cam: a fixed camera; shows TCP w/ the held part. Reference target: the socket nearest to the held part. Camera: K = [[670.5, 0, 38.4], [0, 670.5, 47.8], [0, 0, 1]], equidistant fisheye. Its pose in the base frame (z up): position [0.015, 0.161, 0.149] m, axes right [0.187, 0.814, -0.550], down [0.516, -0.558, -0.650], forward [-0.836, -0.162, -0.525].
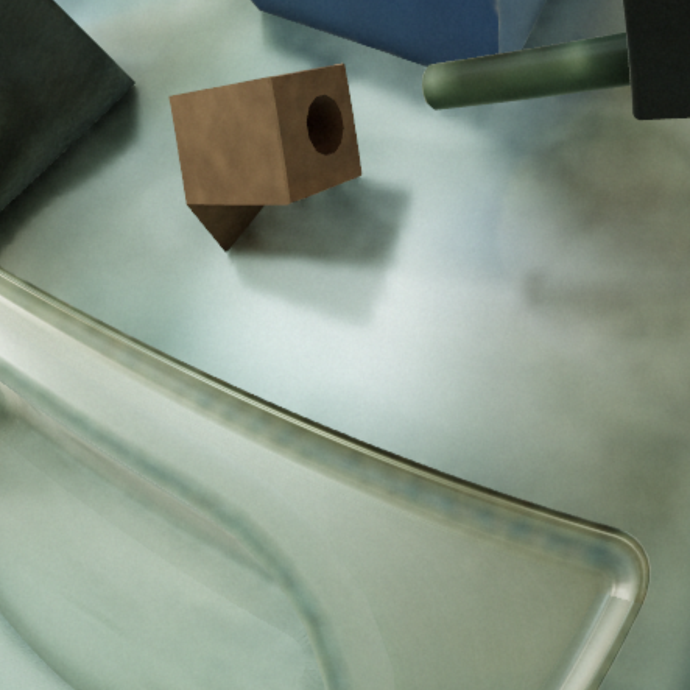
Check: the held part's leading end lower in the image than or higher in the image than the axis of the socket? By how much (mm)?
higher, 4.2 mm
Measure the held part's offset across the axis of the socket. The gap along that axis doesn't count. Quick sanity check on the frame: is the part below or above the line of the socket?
Above
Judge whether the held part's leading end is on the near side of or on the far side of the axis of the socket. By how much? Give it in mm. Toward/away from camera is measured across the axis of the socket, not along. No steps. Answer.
near side, 5.7 mm
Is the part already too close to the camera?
Yes
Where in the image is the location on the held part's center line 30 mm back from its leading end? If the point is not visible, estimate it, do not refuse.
(586, 65)
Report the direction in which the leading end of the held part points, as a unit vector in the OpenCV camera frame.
[-0.53, 0.15, 0.83]
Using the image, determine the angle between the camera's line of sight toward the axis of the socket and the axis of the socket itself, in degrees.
53°
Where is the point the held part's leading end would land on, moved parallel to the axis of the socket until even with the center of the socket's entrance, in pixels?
(307, 107)
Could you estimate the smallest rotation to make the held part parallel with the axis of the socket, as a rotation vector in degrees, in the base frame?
[3, -3, -1]
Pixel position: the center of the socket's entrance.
(325, 125)
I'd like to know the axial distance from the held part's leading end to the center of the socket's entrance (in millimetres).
29.6 mm
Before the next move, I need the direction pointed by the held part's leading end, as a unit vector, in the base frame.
[-0.72, -0.65, -0.24]
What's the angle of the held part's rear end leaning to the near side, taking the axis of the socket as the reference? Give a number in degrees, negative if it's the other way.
-4
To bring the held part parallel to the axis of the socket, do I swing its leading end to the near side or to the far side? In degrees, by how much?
far side, 4°
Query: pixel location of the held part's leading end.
(429, 87)
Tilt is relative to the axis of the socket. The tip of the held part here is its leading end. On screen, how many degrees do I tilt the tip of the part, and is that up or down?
2°, down
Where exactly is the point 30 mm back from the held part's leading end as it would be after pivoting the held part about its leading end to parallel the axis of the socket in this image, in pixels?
(583, 59)
